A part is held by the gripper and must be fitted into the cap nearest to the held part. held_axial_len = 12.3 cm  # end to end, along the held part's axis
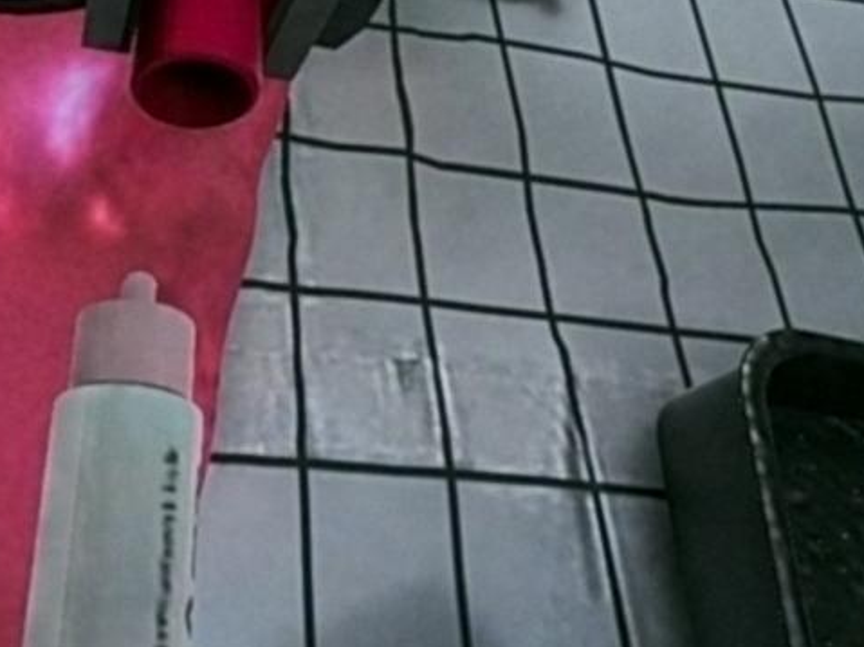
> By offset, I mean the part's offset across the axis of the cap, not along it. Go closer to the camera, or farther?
Farther.
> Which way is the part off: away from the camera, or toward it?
toward
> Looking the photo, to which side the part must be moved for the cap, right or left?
Right
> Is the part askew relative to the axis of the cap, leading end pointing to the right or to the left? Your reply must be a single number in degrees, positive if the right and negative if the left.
0
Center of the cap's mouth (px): (194, 95)
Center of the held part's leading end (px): (140, 273)
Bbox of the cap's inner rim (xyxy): [139, 60, 251, 127]
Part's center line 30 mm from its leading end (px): (115, 557)
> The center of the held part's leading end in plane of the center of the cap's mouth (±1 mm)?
No
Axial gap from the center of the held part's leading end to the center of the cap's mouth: 25.7 mm
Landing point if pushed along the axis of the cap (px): (156, 82)
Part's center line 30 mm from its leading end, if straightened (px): (117, 558)
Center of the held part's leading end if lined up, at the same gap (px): (183, 284)
